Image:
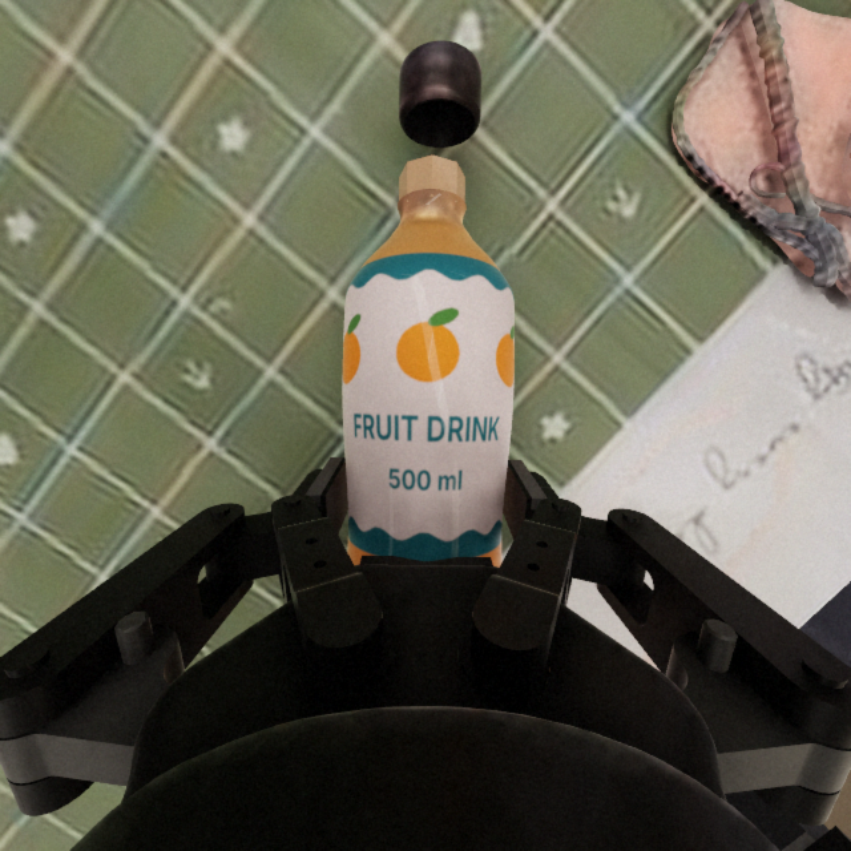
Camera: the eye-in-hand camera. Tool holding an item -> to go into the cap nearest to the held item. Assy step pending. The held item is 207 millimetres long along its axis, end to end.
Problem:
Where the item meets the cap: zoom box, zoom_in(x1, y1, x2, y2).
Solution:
zoom_in(270, 90, 620, 440)
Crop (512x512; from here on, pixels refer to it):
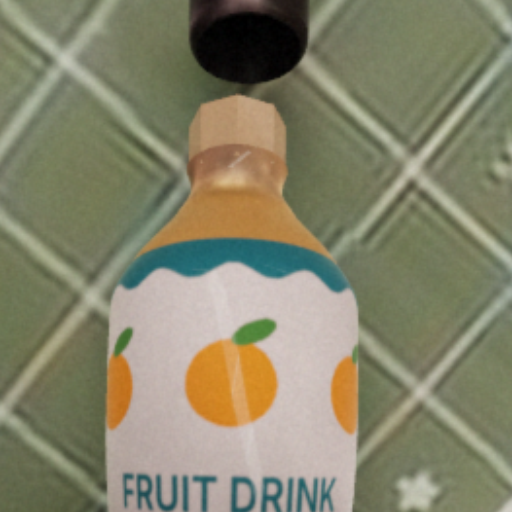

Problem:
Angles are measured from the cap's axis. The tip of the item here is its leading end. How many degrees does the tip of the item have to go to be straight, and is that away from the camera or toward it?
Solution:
5°, toward the camera

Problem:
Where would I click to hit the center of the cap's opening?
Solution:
[248, 51]

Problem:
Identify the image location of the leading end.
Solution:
[237, 126]

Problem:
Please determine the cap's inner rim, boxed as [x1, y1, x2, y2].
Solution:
[196, 14, 301, 82]

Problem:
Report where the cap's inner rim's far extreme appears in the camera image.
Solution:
[247, 83]

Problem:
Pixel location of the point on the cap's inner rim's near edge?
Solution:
[250, 13]

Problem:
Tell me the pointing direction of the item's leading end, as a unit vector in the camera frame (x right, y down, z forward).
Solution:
[0.02, -1.00, -0.04]

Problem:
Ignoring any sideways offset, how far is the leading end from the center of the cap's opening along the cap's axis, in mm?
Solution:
17 mm

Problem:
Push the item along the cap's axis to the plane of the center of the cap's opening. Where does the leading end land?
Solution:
[239, 53]

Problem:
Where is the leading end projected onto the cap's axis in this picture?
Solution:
[247, 125]

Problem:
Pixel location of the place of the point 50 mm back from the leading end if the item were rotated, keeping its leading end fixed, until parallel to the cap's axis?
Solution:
[233, 327]
